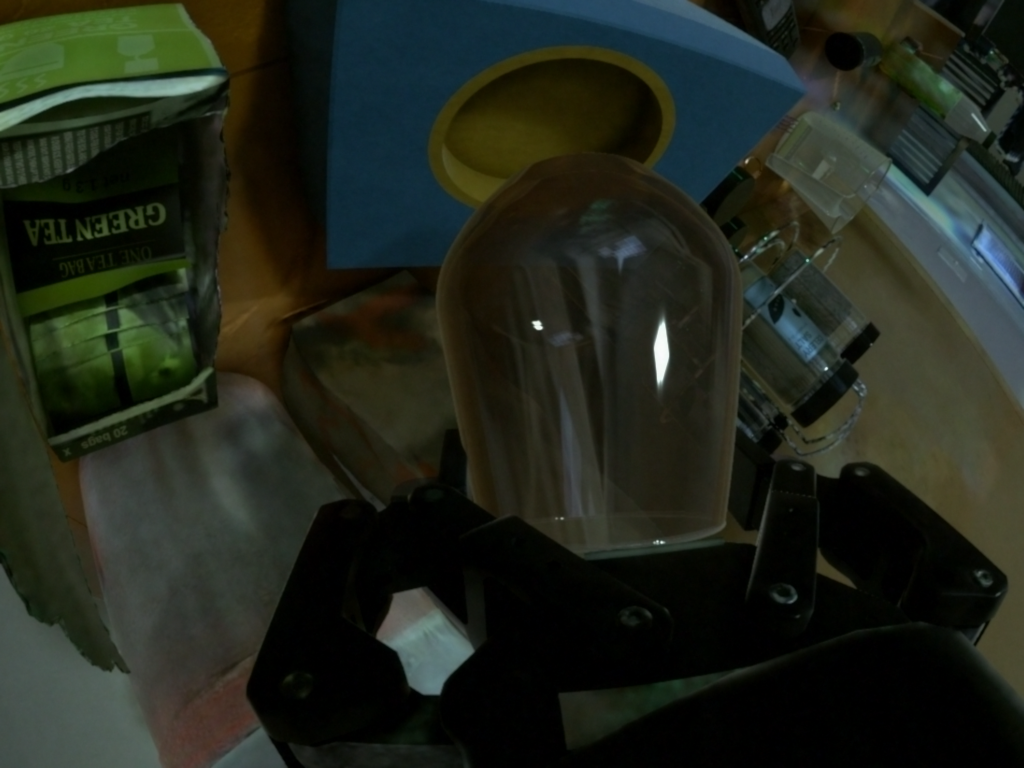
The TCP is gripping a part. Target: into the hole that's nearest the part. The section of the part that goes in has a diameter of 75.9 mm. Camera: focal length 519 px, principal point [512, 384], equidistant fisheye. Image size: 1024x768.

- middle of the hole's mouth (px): [555, 144]
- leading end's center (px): [579, 192]
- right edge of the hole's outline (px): [662, 117]
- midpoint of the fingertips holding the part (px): [586, 440]
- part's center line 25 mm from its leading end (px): [586, 260]
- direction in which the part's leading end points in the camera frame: [-0.04, -0.99, 0.15]
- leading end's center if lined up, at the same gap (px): [569, 192]
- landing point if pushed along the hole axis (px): [564, 144]
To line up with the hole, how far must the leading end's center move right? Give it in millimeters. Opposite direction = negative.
-3
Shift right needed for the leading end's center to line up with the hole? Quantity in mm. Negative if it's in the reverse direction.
-3
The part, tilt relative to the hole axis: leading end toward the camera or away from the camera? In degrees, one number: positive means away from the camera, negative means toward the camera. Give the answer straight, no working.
-5
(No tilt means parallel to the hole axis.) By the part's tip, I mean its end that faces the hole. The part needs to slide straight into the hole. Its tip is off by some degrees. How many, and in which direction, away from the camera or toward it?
5 degrees, toward the camera.
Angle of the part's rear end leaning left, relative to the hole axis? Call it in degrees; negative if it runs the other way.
+9
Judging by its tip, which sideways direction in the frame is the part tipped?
Right
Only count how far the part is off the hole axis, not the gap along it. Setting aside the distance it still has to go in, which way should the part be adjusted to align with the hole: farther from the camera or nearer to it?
Nearer
